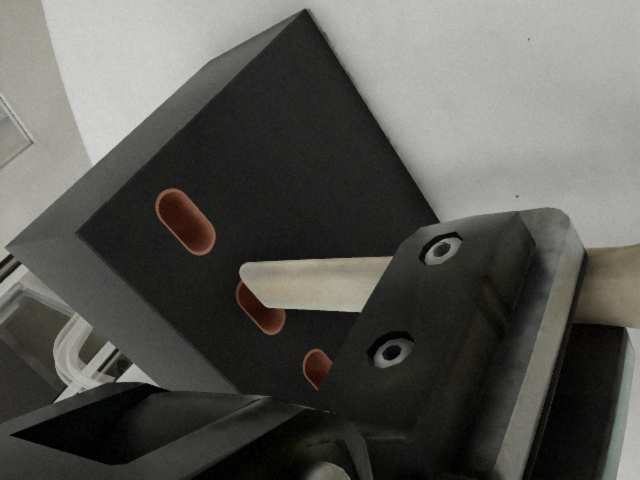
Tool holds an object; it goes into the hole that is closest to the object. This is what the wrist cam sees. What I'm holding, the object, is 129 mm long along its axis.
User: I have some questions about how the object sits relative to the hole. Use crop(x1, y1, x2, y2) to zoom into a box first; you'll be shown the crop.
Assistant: crop(150, 160, 380, 390)
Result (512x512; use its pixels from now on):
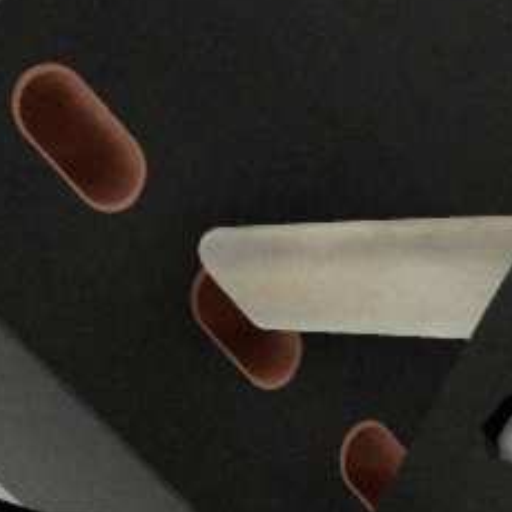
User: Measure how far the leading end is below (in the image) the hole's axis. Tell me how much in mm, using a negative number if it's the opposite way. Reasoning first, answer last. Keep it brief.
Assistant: Leading end at [237, 278], hole at [248, 323]
Gap along the axis ≈ 5.0 mm
Pushed straight in, it lands at [209, 279]
Its miss has a component of 44.3 px toward the top of the picture
Scale that way ≈ 9.44 px/mm
Offset = 44.3 / 9.44 = 4.7 mm
So: -4.7
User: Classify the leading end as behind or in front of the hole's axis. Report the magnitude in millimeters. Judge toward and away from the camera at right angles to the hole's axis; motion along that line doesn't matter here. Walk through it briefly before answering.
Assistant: Leading end at [237, 278], hole at [248, 323]
Gap along the axis ≈ 5.0 mm
Pushed straight in, it lands at [209, 279]
Its miss has a component of 39.8 px toward the viewer
Scale that way ≈ 7.65 px/mm
Offset = 39.8 / 7.65 = 5.2 mm
So: In front, 5.2 mm
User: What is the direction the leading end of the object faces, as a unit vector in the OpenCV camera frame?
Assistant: [-0.67, 0.05, 0.74]
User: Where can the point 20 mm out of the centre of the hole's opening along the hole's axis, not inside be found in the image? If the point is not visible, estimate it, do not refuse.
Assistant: [373, 327]
